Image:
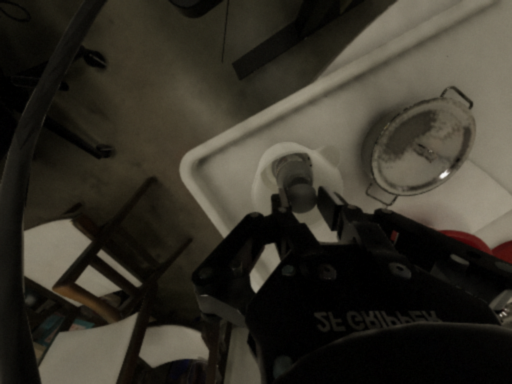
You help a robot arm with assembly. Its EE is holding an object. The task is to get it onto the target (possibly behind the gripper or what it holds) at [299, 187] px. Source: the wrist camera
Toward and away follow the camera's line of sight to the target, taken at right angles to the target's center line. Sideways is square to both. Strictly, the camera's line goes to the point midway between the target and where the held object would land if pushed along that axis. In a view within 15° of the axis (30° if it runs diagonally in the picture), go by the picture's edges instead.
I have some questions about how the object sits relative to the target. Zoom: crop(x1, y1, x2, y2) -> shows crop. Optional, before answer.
crop(260, 130, 360, 230)
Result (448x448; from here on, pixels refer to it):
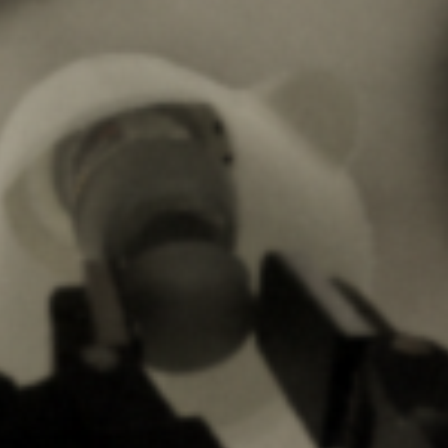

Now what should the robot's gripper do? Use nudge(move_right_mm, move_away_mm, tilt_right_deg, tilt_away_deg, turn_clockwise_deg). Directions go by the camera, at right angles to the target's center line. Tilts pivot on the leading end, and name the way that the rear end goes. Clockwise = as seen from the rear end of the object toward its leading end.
nudge(3.4, -4.6, 6, -13, 0)
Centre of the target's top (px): (176, 256)
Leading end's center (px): (178, 298)
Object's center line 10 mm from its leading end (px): (188, 331)
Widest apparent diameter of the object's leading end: 148 px
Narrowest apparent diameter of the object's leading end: 107 px
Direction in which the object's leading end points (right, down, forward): [0.00, -0.63, 0.78]
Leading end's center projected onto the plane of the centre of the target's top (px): (170, 280)
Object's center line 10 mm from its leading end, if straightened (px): (189, 321)
